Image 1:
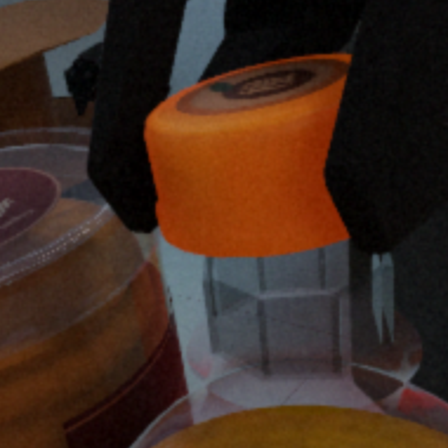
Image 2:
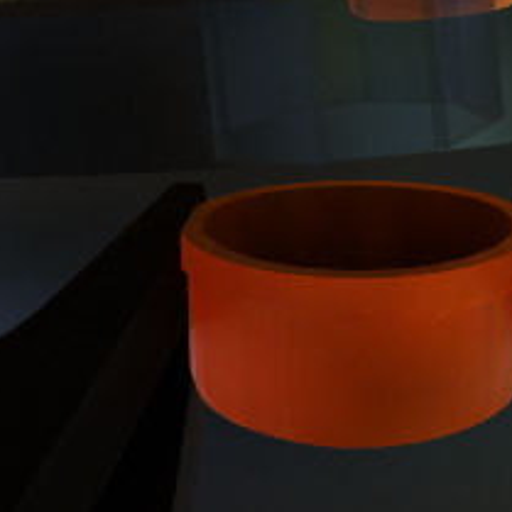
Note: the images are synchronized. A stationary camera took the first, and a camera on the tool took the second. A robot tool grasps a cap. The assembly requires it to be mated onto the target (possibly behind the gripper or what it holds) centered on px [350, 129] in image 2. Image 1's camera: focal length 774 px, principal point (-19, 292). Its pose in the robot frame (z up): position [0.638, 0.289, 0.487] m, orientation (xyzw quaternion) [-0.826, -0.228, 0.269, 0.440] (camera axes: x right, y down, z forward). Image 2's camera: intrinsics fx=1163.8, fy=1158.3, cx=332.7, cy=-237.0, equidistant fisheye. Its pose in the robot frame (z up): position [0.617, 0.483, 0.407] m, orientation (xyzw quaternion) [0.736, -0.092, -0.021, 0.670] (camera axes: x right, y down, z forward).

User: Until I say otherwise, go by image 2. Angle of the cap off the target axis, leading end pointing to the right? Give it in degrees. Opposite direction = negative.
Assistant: 5.3

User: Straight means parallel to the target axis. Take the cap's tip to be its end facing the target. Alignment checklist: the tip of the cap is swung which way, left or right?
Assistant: right

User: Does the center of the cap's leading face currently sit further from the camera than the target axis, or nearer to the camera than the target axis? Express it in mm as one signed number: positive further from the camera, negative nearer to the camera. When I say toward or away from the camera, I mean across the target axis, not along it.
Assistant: 2.5

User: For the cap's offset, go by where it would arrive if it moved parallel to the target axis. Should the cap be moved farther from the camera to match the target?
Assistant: No
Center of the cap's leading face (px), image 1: (277, 204)
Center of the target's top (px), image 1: (292, 256)
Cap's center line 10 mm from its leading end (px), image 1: (266, 134)
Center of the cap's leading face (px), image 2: (357, 222)
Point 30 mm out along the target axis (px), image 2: (379, 436)
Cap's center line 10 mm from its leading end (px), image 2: (357, 324)
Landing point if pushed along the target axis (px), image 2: (348, 123)
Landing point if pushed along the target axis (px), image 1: (281, 264)

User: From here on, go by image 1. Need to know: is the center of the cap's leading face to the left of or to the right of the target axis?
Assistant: Left

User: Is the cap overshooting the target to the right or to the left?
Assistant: left

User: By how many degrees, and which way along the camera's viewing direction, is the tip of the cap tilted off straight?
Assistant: 3.4° toward the camera
